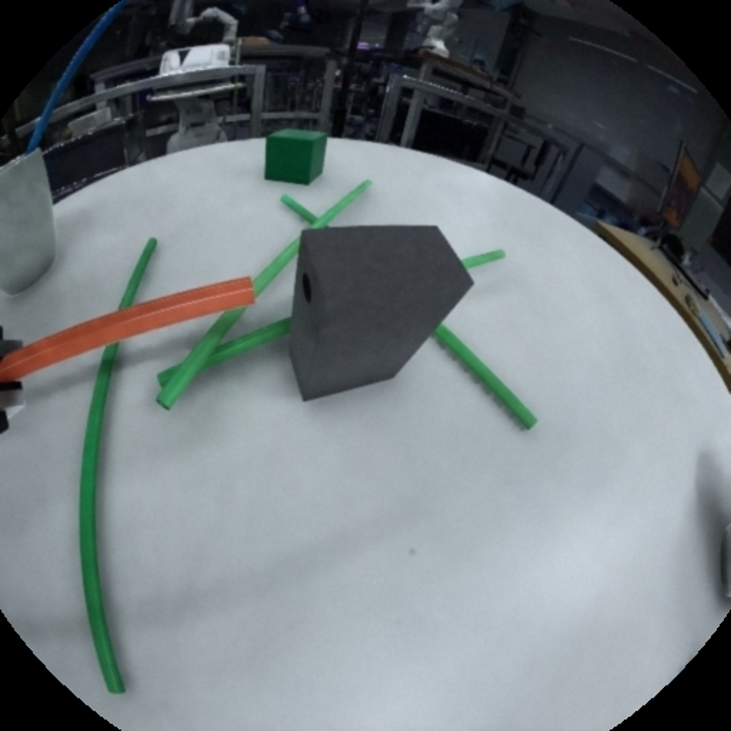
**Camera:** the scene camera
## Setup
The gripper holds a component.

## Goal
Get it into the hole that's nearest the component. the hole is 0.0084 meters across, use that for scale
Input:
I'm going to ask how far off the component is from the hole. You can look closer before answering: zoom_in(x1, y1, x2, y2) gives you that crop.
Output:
zoom_in(130, 170, 340, 380)
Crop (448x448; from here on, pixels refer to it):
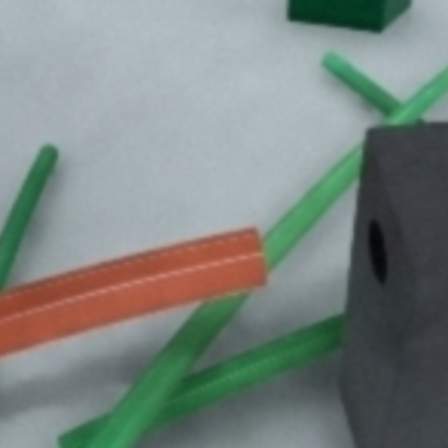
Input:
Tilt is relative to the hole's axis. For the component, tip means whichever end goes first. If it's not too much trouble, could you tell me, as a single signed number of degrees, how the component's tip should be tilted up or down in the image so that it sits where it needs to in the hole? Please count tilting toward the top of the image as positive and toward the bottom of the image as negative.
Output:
-2°
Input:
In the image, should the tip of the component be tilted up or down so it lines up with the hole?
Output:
down
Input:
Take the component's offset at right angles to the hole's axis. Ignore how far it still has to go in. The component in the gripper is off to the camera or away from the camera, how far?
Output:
Away from the camera, 2.6 mm.
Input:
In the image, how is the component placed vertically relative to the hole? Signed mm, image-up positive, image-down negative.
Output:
+1.8 mm
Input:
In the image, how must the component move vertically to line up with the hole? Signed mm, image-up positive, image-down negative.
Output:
-1.8 mm
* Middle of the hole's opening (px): (377, 251)
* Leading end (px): (259, 256)
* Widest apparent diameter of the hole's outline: 68 px
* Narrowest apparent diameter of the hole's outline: 16 px
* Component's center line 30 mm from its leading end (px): (26, 317)
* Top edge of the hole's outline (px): (373, 218)
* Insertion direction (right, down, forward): [0.90, -0.22, 0.37]
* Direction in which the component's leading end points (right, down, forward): [0.86, -0.27, 0.43]
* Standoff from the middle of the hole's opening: 14.3 mm
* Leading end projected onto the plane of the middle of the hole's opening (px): (370, 238)
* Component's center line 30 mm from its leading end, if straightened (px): (29, 308)
